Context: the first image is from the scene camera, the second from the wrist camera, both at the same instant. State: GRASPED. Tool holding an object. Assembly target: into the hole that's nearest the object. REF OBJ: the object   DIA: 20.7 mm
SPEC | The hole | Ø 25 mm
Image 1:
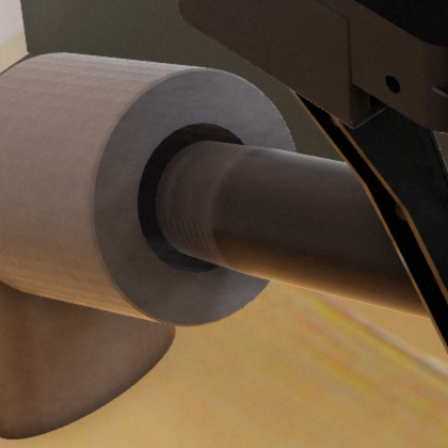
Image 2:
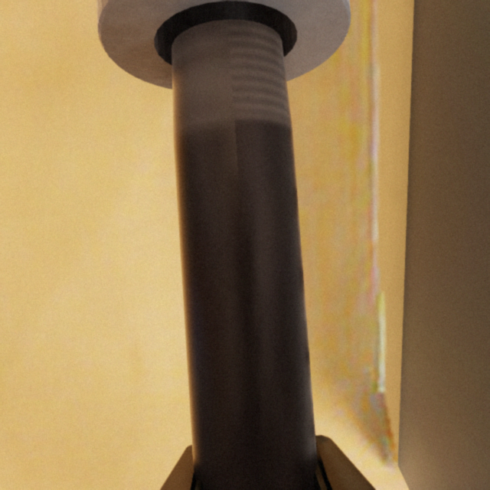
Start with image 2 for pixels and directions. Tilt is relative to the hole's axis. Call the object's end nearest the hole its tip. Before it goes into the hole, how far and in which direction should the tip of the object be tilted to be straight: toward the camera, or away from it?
2° away from the camera
